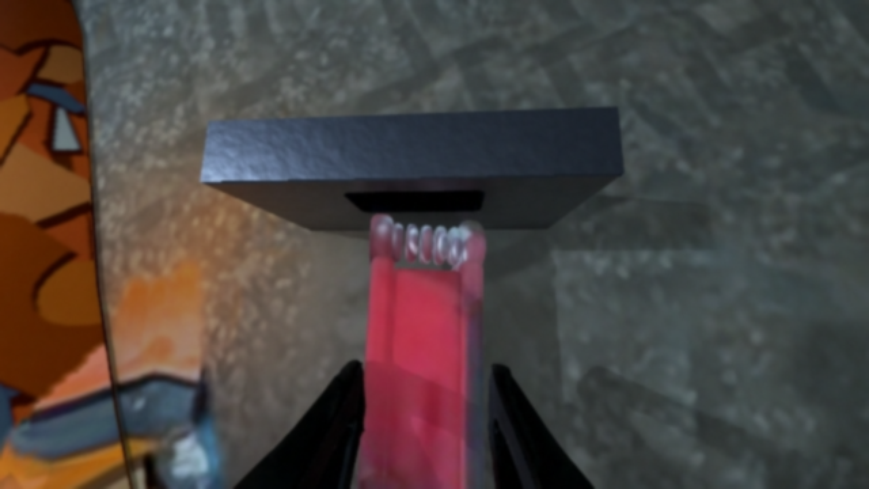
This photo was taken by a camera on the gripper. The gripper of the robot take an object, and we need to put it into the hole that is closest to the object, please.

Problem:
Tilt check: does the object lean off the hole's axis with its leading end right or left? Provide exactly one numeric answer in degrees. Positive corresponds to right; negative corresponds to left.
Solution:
1

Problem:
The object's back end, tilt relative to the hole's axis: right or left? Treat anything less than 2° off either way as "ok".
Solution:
ok

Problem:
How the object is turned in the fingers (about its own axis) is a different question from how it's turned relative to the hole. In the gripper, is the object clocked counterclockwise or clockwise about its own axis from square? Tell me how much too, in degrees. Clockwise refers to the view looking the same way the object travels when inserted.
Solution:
11° clockwise

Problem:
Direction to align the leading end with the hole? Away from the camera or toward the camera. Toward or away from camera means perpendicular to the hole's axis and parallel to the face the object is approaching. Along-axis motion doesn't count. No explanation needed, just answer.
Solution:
Toward

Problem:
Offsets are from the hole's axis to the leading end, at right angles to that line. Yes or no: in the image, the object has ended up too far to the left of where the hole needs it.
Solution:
No

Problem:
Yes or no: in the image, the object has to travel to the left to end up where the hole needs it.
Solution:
Yes

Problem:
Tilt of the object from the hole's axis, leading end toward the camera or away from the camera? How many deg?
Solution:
2° away

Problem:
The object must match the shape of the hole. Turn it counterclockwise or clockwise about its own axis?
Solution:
Counterclockwise

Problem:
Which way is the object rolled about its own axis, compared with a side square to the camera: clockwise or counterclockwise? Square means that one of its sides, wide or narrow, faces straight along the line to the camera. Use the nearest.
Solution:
Clockwise

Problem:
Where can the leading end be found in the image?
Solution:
(426, 218)

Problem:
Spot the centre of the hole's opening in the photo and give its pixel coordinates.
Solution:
(417, 202)

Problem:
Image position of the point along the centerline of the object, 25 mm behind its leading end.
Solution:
(425, 282)

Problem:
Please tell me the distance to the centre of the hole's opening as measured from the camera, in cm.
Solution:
10.7 cm

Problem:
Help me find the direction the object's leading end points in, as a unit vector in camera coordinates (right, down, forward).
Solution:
[0.02, -0.98, 0.19]

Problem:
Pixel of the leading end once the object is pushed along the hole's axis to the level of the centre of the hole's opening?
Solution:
(427, 213)

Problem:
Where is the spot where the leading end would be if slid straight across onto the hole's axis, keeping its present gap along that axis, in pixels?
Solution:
(417, 207)

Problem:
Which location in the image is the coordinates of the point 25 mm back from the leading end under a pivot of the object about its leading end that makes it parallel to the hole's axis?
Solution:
(426, 283)
